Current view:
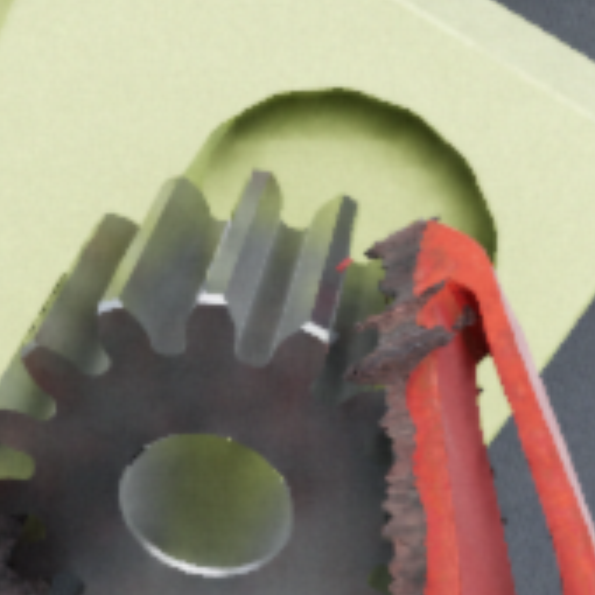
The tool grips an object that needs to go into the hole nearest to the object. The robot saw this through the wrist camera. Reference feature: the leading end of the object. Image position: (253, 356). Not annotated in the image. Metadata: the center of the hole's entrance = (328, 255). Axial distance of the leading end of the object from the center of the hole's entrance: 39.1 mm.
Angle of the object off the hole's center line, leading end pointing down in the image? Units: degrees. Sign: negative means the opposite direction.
-11

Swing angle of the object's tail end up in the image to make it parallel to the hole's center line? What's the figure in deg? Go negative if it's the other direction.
11

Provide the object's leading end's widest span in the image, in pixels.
410 px

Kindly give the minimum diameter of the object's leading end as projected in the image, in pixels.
344 px

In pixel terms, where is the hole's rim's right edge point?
(498, 267)

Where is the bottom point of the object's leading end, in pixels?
(260, 519)

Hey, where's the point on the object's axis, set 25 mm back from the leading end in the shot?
(206, 505)

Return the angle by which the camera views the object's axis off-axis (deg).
33 degrees

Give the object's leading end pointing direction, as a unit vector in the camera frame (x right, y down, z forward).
[0.16, -0.52, 0.84]

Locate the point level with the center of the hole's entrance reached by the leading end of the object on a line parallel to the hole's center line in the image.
(326, 251)
